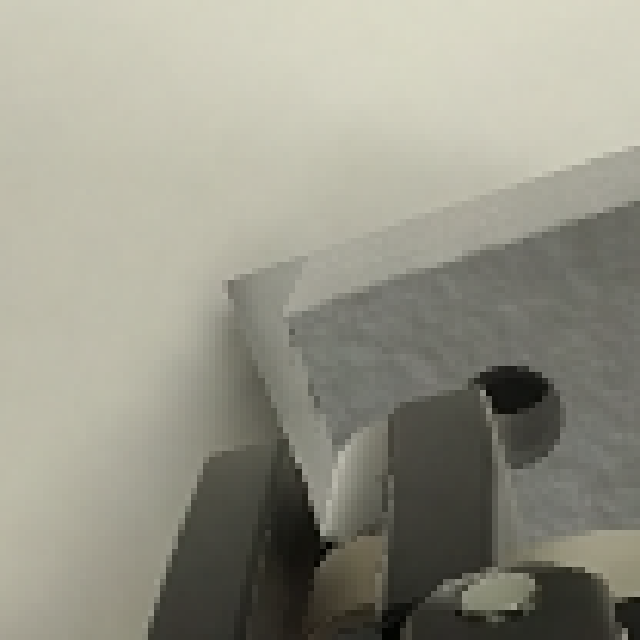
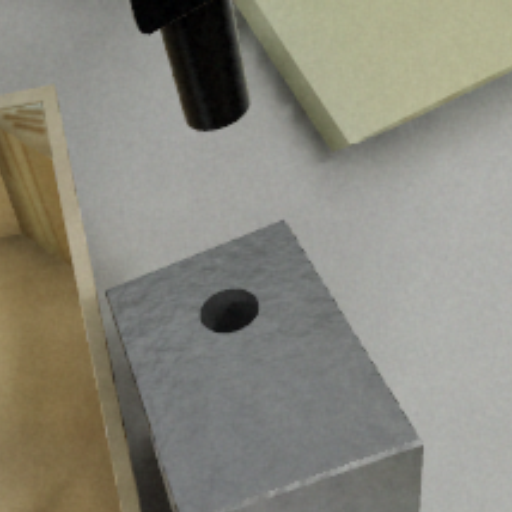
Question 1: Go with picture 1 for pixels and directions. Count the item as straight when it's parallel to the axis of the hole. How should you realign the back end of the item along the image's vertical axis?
Tilt it up
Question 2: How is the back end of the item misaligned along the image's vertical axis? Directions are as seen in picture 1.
Tilted down
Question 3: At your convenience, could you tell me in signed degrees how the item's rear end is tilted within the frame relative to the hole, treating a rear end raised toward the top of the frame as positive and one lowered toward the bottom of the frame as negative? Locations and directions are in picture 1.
-2°
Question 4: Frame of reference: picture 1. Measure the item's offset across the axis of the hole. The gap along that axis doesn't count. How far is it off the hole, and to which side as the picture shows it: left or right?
10.2 mm to the left
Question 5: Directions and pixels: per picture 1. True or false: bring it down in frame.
True
